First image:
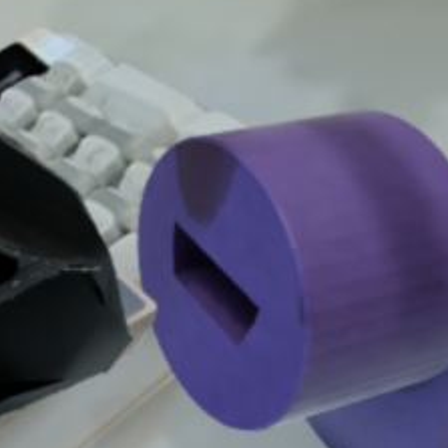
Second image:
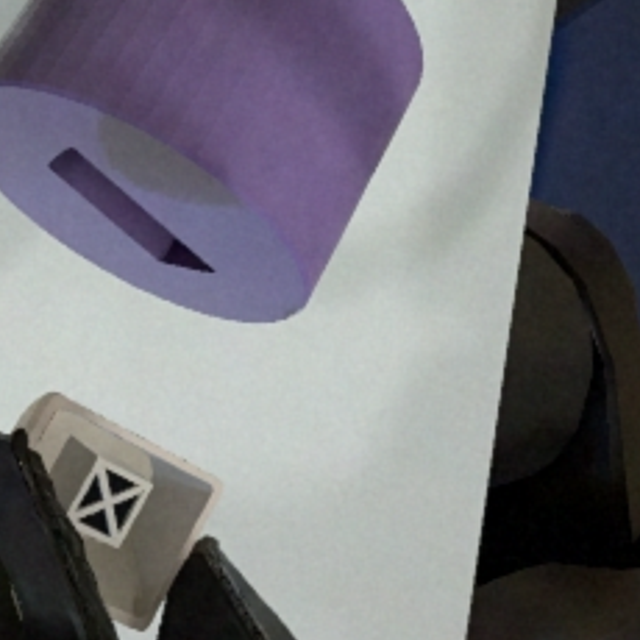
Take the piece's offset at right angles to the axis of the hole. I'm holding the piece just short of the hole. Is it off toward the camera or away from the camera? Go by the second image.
It's off toward the camera.
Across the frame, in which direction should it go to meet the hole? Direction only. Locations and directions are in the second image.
left
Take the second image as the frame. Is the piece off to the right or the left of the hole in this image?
The right
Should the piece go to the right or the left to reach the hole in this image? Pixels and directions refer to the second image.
The left
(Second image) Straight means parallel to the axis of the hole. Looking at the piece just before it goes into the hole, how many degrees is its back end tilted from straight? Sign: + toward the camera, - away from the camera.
-14.1°
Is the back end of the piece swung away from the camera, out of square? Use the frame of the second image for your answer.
Yes
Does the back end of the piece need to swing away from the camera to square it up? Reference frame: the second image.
No
